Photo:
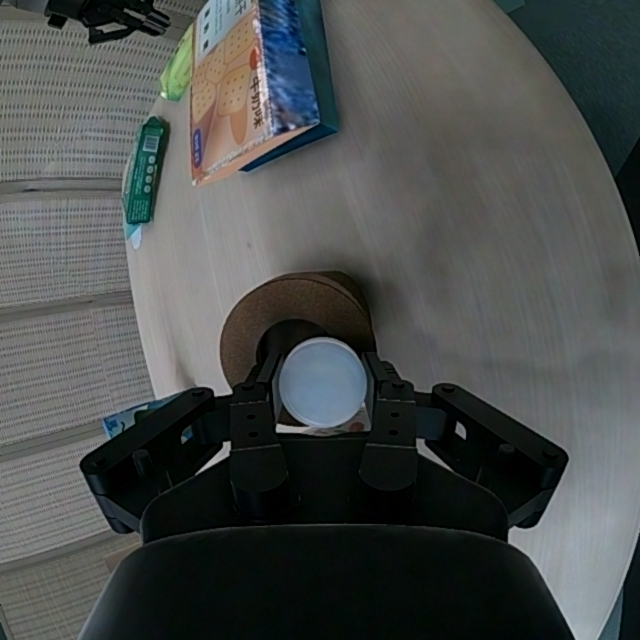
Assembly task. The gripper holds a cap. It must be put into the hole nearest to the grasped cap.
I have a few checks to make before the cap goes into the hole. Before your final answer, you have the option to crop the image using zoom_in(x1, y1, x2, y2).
zoom_in(230, 250, 450, 470)
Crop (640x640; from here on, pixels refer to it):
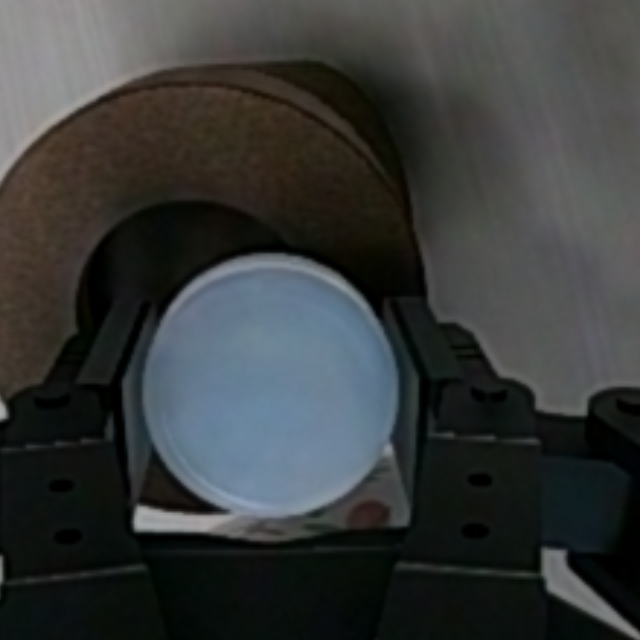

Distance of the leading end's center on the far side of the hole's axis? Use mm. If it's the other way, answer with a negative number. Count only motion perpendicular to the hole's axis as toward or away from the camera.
5

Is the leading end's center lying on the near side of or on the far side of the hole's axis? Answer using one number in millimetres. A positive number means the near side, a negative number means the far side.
-5

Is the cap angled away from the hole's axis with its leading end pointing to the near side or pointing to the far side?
far side

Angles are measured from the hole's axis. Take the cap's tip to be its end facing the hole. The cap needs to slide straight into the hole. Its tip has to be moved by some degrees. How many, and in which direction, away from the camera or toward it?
12 degrees, toward the camera.

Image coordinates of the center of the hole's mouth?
[193, 317]

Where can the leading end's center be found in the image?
[269, 371]

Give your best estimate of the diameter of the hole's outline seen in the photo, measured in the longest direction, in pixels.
240 px

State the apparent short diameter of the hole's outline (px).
222 px

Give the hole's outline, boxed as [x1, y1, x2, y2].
[75, 200, 313, 424]

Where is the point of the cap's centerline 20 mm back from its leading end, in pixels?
[270, 399]

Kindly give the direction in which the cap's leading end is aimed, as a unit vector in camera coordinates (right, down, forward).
[0.00, -0.03, 1.00]

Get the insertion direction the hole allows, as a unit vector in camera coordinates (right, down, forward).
[0.02, -0.23, 0.97]

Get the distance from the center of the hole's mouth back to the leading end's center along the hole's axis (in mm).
9 mm

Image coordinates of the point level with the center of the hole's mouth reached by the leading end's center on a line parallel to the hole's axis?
[270, 352]

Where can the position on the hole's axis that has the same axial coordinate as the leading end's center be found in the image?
[188, 335]
